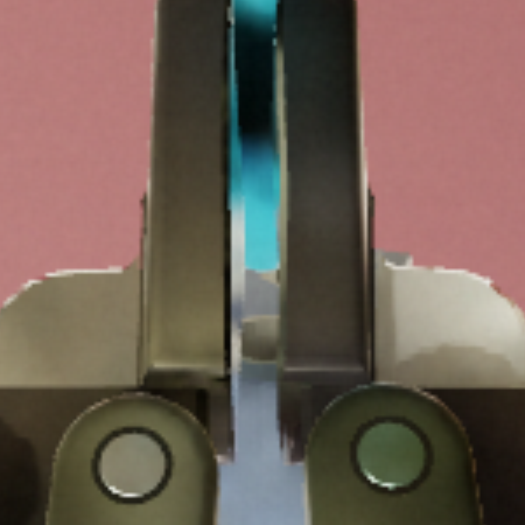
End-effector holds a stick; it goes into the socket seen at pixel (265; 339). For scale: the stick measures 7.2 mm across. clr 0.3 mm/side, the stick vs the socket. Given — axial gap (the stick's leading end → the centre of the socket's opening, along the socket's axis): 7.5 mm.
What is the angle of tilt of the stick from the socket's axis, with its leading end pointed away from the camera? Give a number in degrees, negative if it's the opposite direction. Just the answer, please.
22.3
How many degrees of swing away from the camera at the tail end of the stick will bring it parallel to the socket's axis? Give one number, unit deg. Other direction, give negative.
22.3
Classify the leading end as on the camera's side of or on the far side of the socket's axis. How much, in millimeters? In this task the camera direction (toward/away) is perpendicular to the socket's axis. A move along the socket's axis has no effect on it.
6 mm to the far side
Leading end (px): [263, 249]
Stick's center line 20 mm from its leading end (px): [261, 130]
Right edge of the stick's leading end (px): [295, 249]
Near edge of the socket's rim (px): [265, 360]
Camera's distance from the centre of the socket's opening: 16.1 cm
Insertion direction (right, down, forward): [0.04, 0.90, 0.43]
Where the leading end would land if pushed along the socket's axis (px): [263, 306]
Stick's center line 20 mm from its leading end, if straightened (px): [260, 85]
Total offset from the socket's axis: 6 mm
